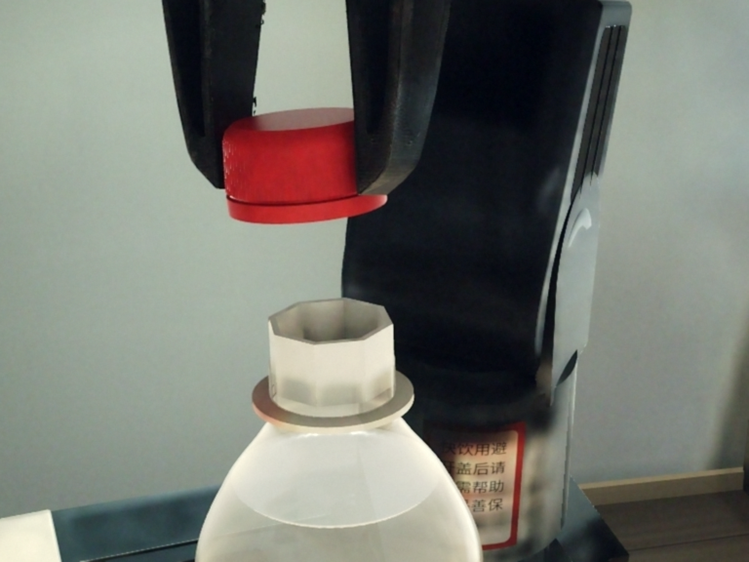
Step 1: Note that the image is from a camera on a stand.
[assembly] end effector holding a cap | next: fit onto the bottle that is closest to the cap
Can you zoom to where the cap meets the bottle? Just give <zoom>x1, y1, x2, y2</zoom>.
<zoom>140, 110, 480, 450</zoom>
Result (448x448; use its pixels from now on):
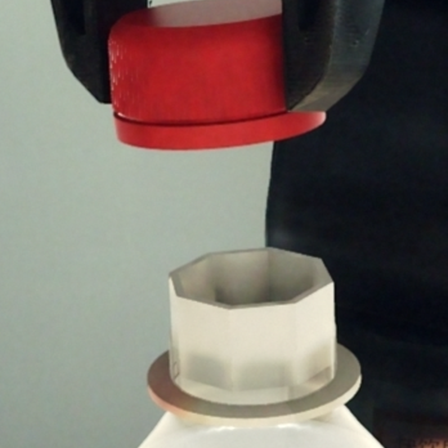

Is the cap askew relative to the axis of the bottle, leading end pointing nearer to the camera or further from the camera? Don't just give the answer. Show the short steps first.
If it were straight, the cap would be seen about 72° from end-on
It's seen about 78° from end-on
Its top leans 78 - 72 = 6° further from the camera, so its leading end points nearer to the camera
Answer: Nearer

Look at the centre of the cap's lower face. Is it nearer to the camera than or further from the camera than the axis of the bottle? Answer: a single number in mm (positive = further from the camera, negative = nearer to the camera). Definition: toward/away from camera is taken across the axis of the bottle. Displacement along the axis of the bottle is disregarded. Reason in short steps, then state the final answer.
Leading end at [220, 125], bottle at [250, 277]
Gap along the axis ≈ 25.1 mm
Pushed straight on, it lands at [227, 283]
Its miss has a component of 5.8 px nearer to the camera
Scale that way ≈ 2.51 px/mm
Offset = 5.8 / 2.51 = 2.3 mm
Answer: -2.3

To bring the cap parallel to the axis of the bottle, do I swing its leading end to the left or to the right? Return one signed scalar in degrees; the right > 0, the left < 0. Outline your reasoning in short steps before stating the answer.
Leading end at [220, 125]
10 mm back along its center line: [214, 58]
If it were straight, that would be at [218, 60]
The difference has a component of 3.5 px to the left
At about 6.9 px/mm, that's 3.5 / 6.9 = 0.5 mm
Its top leans asin(0.5 / 10) = 3° that way, so its leading end points to the right
Answer: -3
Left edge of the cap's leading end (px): [116, 135]
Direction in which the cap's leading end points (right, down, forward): [0.08, 0.96, 0.26]
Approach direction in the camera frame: [0.03, 0.93, 0.36]
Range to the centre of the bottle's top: 29.0 cm
